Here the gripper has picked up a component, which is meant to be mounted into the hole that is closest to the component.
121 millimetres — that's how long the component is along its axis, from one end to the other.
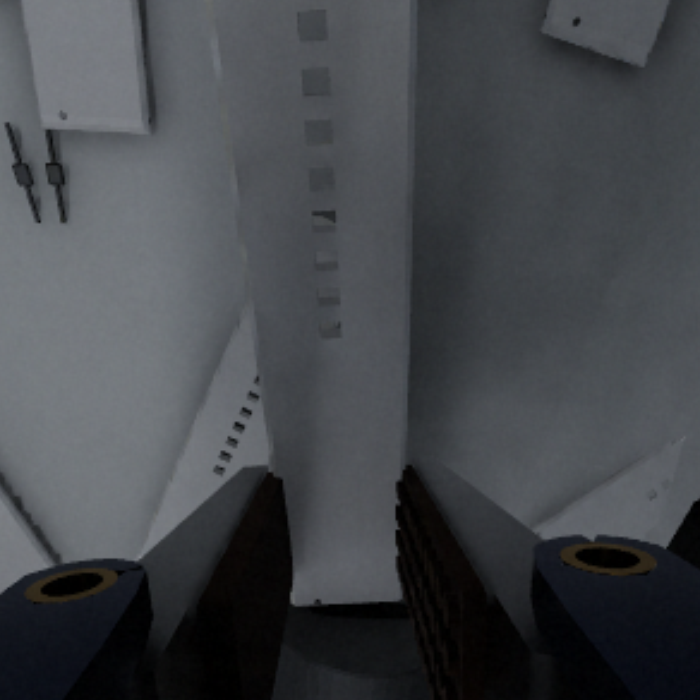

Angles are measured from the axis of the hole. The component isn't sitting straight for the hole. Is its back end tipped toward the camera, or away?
Toward
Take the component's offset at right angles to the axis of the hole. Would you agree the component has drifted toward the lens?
Yes
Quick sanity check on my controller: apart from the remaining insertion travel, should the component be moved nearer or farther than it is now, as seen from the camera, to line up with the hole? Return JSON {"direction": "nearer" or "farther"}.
{"direction": "farther"}
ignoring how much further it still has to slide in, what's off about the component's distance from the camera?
it's too close
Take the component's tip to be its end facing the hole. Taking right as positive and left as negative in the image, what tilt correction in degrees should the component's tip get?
-6.6°
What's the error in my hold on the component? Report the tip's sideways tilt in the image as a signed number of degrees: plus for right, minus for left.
6.6°
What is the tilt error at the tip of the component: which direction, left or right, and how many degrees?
Right, 6.6°
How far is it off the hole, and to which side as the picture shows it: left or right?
3.6 mm to the left
